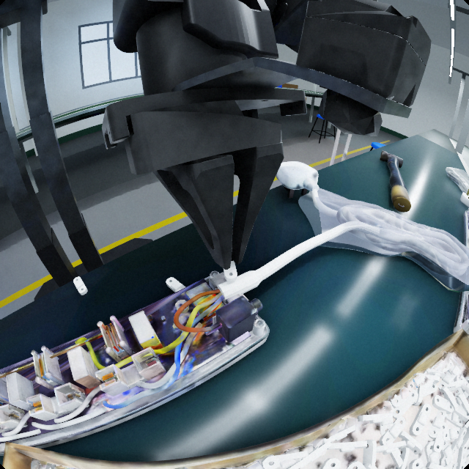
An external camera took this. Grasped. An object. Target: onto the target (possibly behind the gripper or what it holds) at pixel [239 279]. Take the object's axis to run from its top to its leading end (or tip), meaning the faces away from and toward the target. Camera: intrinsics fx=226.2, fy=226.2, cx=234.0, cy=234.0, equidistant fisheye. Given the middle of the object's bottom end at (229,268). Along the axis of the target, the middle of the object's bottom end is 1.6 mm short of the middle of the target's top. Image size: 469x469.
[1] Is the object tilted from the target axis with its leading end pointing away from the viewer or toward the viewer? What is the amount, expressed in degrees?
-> 1.5° away
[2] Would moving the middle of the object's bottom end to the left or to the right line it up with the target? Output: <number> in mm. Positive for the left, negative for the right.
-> -7
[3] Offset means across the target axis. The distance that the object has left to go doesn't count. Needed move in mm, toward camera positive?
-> 8 mm
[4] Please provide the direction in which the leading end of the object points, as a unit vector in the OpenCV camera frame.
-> [-0.04, 0.75, 0.66]
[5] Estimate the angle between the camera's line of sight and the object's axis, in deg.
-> 40.0
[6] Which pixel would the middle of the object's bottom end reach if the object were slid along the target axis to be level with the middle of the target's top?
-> (229,270)
